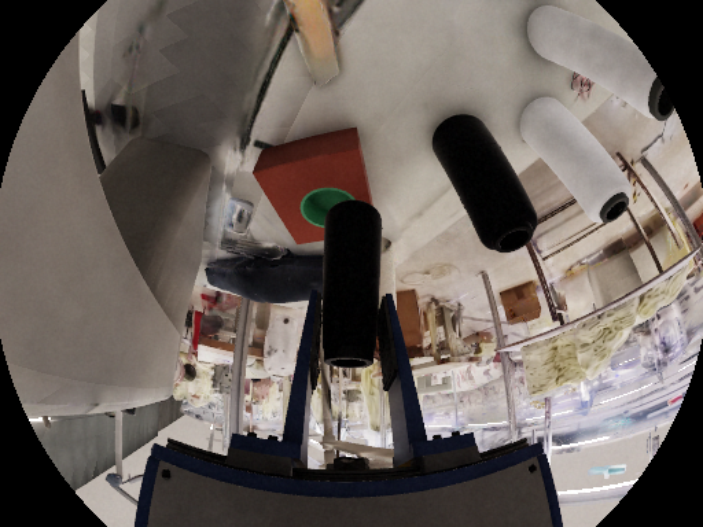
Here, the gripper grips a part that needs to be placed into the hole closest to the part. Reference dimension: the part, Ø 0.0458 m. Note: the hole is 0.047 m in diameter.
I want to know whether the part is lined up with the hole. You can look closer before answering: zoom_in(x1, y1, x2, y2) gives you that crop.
zoom_in(230, 100, 560, 430)
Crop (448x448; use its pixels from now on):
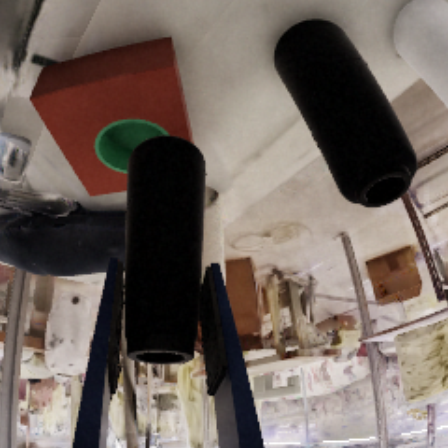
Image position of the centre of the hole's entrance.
x=134, y=148
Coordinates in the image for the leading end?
x=167, y=161
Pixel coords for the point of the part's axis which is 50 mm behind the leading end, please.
x=164, y=230
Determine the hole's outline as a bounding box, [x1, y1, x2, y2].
[98, 122, 169, 171]
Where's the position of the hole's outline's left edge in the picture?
x=98, y=149
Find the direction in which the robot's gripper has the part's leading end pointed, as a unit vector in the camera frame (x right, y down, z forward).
[0.03, -0.81, 0.59]
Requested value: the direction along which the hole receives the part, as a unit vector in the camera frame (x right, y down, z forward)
[-0.02, -0.85, 0.52]
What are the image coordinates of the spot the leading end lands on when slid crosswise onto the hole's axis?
x=133, y=172
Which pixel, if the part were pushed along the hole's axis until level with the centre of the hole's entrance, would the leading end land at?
x=166, y=137
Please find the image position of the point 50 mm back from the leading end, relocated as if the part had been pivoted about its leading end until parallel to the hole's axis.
x=169, y=235
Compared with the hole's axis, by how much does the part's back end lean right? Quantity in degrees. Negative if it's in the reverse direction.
-3
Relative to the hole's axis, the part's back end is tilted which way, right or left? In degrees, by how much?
left, 3 deg
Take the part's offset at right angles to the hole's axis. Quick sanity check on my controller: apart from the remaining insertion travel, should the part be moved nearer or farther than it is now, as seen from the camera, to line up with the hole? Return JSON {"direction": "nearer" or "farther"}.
{"direction": "farther"}
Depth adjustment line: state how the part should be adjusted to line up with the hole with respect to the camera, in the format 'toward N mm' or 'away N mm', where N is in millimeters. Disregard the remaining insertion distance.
away 10.5 mm
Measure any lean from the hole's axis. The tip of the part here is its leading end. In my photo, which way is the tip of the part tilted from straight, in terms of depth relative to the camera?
Away from the camera
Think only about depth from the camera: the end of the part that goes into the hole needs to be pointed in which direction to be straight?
Toward the camera
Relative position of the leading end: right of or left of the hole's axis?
right
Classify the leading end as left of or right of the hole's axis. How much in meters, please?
right, 0.0207 m
